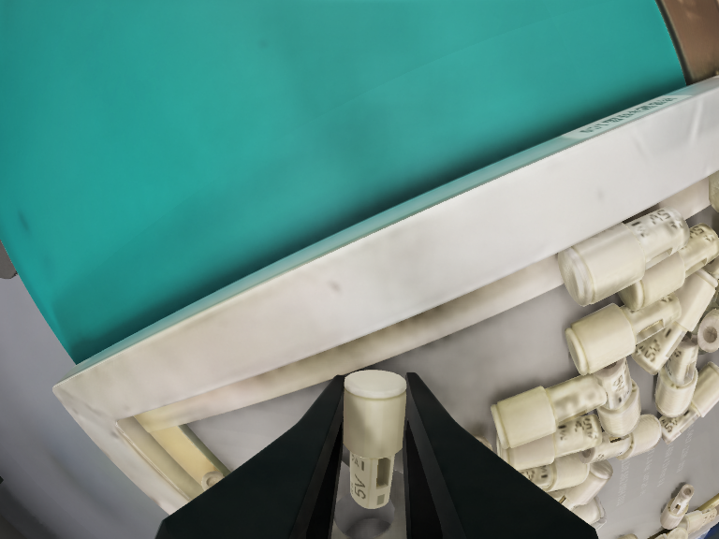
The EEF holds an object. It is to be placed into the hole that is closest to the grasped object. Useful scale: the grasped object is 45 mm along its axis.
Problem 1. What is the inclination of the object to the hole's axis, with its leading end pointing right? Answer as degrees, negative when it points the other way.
-12

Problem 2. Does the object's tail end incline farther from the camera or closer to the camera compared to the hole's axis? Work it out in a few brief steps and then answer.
Leading end at (369, 496)
30 mm back along its center line: (373, 422)
If it were straight, that would be at (357, 440)
The difference has a component of 18.1 px farther from the camera
At about 2.33 px/mm, that's 18.1 / 2.33 = 7.8 mm
Its tail end leans asin(7.8 / 30) = 15° that way, so its leading end points closer to the camera
Answer: Farther
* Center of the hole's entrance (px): (362, 513)
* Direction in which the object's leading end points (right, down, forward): [-0.03, 1.00, 0.07]
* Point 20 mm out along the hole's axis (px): (354, 482)
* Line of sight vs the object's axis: 51°

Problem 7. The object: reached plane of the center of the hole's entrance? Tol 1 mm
No
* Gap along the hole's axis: 8.2 mm
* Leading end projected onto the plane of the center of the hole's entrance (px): (372, 508)
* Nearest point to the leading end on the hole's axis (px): (359, 502)
